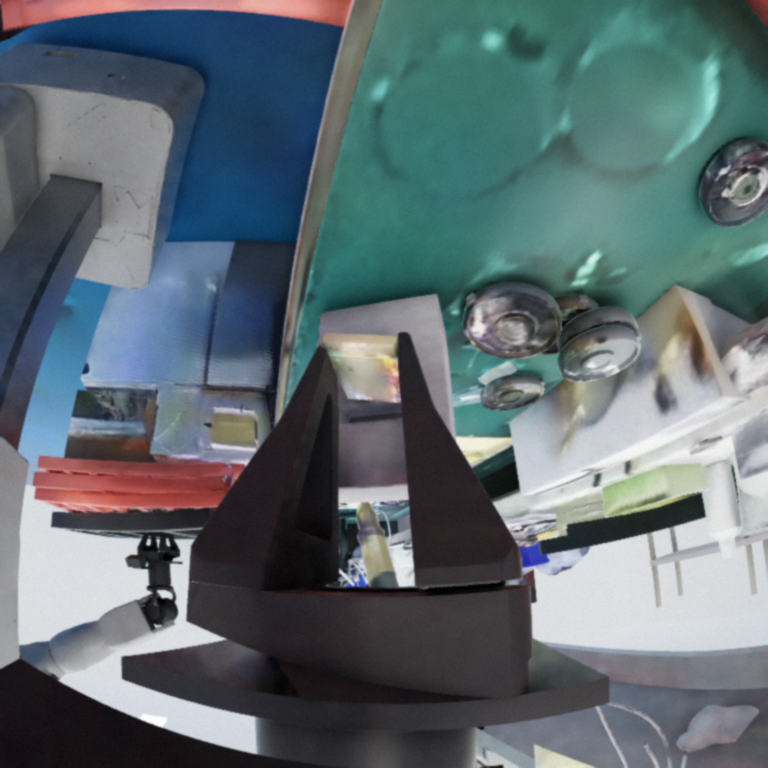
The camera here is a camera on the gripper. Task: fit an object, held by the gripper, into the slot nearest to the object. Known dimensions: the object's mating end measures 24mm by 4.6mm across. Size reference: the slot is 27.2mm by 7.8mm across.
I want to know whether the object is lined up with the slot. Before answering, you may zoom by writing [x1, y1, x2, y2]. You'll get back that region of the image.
[320, 300, 470, 450]
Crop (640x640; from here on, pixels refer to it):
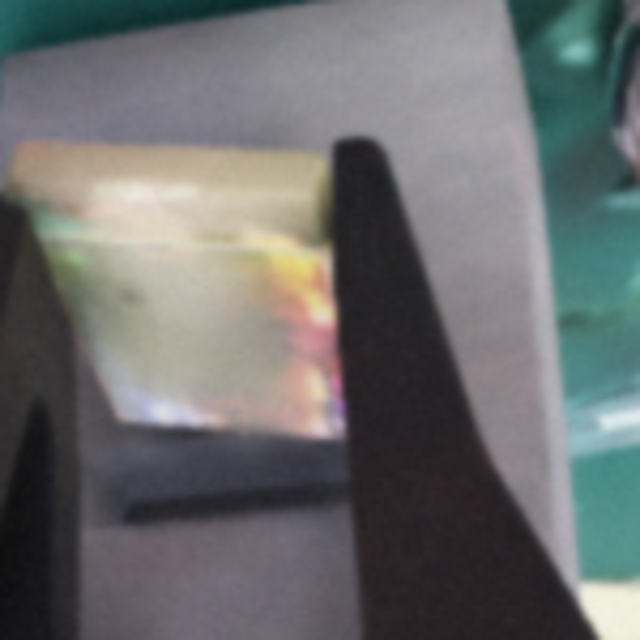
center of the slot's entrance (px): [218, 476]
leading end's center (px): [253, 413]
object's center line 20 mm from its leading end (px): [200, 276]
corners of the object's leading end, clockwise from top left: [130, 381], [393, 402], [384, 448], [117, 425]
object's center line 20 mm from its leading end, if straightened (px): [187, 310]
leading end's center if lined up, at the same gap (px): [197, 448]
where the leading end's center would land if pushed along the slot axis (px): [272, 443]
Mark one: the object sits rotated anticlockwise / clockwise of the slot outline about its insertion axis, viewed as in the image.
clockwise
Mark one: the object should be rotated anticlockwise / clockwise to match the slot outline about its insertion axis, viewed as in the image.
anticlockwise
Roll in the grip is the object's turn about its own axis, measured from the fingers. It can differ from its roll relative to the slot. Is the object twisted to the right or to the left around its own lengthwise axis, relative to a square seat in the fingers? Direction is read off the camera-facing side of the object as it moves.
left
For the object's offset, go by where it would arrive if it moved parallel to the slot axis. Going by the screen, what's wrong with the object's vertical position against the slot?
It's high
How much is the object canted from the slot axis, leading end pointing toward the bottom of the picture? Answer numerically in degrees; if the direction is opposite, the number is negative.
+8
